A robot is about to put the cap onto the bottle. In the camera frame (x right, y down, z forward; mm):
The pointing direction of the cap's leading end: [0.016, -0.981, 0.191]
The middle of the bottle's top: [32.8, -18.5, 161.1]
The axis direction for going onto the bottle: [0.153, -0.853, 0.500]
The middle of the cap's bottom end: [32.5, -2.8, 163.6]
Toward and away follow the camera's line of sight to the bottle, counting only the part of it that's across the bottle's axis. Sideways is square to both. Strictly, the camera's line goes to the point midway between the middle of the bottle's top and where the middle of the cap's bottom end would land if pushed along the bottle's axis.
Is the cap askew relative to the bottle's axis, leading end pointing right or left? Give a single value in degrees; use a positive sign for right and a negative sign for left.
-5
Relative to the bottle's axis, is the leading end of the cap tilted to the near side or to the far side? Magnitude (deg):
20° to the near side
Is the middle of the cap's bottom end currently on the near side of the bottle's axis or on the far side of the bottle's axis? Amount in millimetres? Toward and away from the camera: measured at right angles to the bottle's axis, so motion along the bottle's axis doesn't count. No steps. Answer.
10.2 mm to the far side
